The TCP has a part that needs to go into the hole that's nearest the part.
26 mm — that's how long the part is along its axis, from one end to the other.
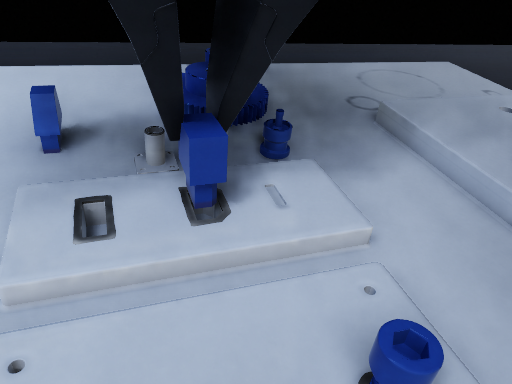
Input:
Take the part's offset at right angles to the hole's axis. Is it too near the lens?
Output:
No
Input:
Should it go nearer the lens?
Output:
Yes
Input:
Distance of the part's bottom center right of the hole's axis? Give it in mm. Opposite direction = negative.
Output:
-1
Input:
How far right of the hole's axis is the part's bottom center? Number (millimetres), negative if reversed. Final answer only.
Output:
-1
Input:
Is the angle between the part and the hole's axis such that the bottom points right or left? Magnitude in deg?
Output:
Right, 1 degree
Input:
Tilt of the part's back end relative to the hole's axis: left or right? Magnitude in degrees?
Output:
Left, 1 degree
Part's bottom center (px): [201, 195]
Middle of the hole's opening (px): [205, 203]
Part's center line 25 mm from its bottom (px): [201, 128]
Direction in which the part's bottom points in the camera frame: [-0.06, 0.86, 0.50]
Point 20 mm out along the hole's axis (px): [206, 153]
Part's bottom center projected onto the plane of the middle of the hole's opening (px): [201, 200]
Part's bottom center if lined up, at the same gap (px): [205, 197]
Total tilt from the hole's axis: 4 degrees
